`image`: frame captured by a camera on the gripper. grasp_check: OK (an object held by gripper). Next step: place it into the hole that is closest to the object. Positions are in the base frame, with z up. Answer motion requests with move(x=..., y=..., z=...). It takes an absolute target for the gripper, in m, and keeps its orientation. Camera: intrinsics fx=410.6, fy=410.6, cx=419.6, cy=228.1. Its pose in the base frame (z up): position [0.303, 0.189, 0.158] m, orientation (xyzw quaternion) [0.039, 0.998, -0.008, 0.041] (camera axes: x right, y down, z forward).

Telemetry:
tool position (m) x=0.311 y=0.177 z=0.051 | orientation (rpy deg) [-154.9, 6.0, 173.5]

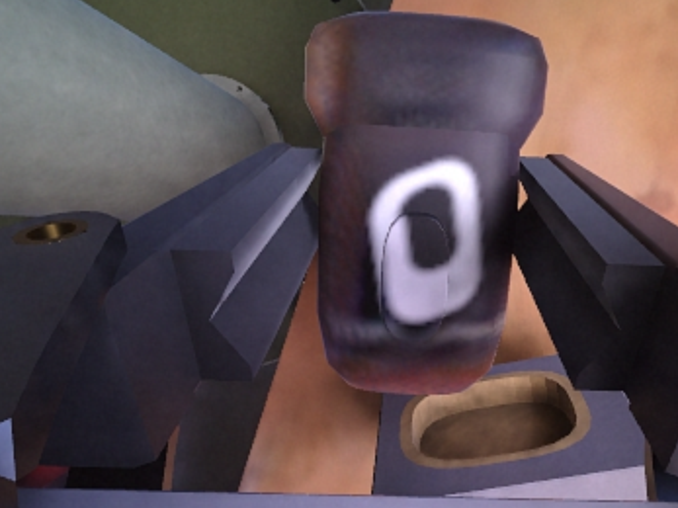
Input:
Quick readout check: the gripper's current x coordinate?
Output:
0.311 m

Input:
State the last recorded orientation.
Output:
[-154.9, 6.0, 173.5]
